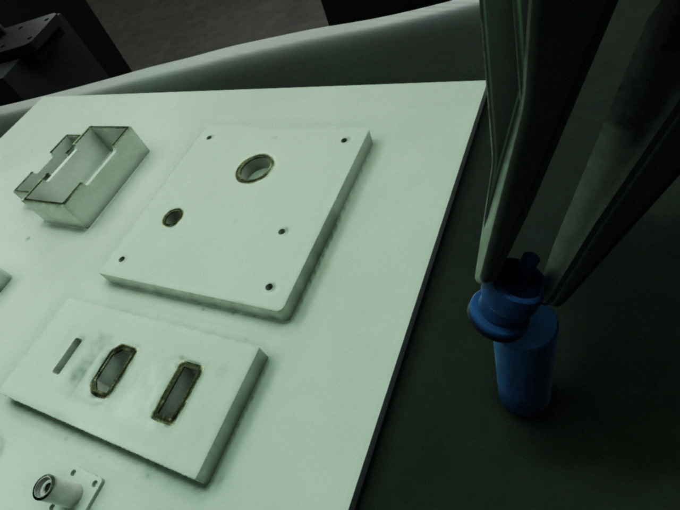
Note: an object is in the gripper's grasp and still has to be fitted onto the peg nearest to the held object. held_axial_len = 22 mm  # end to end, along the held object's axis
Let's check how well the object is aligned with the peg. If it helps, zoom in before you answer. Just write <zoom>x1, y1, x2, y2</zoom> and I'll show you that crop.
<zoom>360, 190, 580, 410</zoom>
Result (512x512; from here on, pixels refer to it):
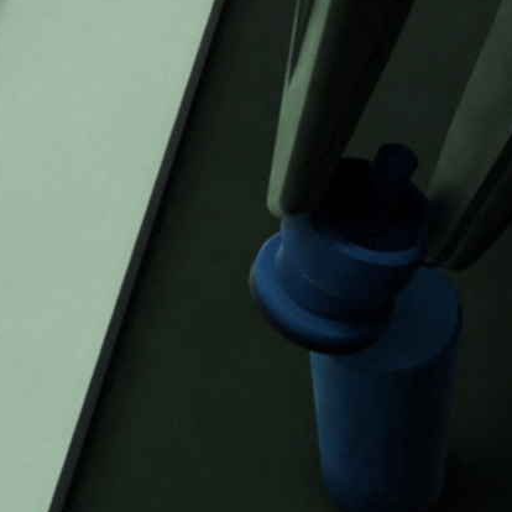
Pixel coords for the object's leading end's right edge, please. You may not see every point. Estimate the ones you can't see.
[385, 314]
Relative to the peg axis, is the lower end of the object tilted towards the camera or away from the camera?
Towards
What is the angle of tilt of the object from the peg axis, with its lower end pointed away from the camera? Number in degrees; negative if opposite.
-9.1
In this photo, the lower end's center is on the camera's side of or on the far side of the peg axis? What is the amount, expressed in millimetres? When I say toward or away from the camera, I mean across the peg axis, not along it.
Camera's side, 3.1 mm
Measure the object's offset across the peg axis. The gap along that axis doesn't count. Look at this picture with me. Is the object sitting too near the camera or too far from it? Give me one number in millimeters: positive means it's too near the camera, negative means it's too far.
+3.1 mm
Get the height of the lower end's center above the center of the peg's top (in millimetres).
7.6 mm
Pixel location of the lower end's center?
[316, 298]
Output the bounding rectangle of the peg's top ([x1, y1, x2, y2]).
[305, 245, 463, 374]
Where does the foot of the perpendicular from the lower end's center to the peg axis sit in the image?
[382, 272]
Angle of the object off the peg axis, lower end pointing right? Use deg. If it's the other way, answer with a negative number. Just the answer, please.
-21.0
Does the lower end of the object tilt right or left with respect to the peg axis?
Left
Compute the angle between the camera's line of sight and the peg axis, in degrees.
28.5°
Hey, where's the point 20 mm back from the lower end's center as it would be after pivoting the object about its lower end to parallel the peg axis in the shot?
[306, 190]
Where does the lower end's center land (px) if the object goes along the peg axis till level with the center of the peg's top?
[319, 332]
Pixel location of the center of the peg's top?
[382, 307]
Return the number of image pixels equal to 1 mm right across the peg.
9.9
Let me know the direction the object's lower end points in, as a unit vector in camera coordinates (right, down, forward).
[-0.09, 0.68, 0.73]
